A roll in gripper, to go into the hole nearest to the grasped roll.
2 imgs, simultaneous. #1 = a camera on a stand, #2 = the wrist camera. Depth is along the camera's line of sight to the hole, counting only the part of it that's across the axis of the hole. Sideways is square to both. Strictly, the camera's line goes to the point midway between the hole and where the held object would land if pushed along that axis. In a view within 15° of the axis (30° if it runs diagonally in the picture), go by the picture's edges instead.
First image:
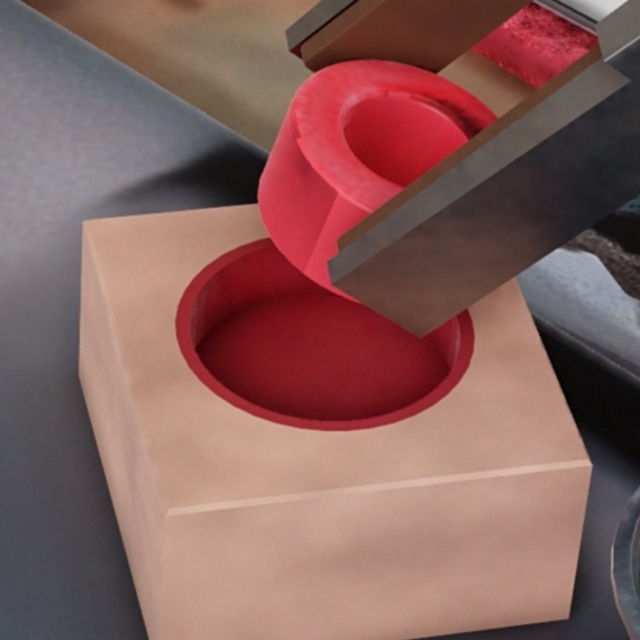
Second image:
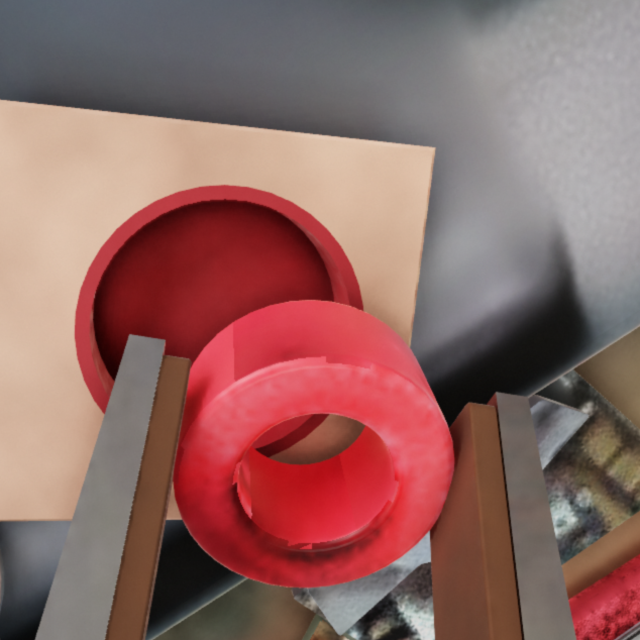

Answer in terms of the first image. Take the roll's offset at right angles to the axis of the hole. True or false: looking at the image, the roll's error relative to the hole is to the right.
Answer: True
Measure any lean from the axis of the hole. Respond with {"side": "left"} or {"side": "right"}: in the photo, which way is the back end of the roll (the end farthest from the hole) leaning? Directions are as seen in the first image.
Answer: {"side": "right"}
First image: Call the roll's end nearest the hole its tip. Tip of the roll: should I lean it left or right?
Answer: Right.
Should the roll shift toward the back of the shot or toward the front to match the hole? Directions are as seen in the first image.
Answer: Toward the front
